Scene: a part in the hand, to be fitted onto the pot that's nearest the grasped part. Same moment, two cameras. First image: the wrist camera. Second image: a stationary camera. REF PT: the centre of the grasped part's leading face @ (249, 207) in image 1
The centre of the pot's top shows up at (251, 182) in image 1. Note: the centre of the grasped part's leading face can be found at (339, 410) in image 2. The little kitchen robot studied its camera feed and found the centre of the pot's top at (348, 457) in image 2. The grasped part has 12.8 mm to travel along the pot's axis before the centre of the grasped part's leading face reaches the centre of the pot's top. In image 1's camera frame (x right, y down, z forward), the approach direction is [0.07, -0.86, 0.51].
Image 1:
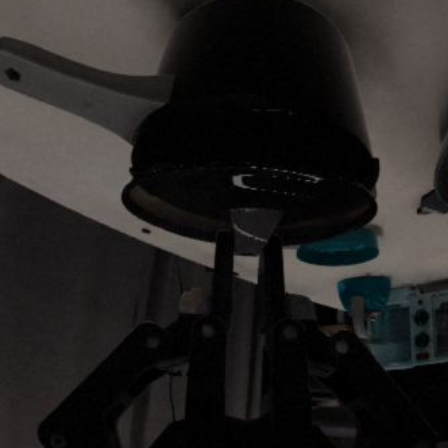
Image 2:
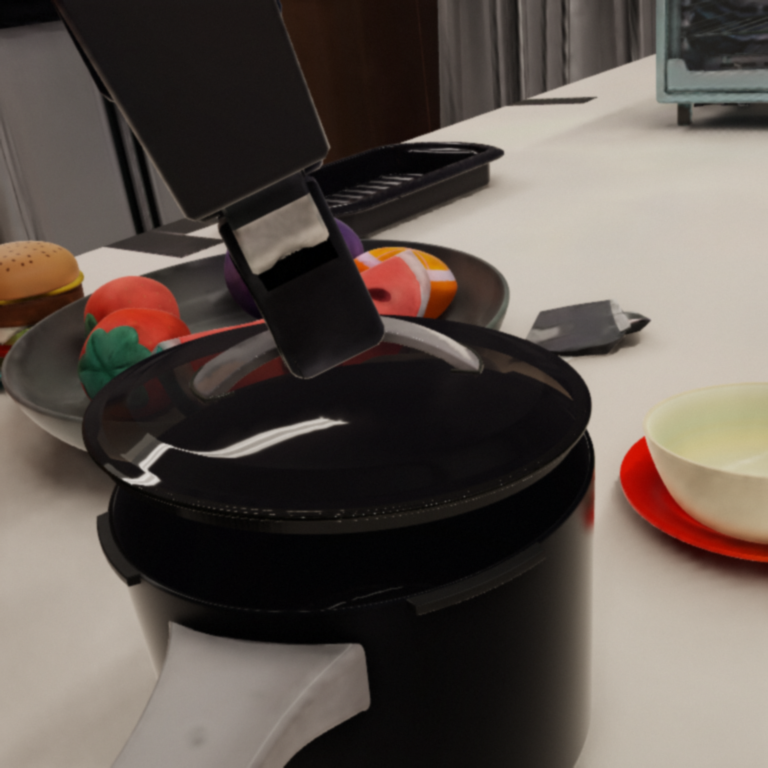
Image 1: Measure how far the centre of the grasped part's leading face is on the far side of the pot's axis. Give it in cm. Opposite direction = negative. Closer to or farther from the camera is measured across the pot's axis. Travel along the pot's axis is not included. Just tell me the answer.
-0.04
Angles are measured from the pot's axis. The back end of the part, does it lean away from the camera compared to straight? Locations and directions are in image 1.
Yes
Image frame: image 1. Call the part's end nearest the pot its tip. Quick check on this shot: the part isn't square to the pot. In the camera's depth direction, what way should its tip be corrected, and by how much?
Away from the camera, 6°
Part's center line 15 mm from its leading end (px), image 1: (247, 240)
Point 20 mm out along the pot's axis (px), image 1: (249, 223)
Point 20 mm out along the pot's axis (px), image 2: (336, 380)
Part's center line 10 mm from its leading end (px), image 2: (337, 369)
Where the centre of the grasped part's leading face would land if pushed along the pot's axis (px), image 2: (347, 458)
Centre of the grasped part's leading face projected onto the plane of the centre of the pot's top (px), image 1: (250, 182)
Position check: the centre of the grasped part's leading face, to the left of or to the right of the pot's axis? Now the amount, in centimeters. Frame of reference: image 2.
Left, 0.03 cm
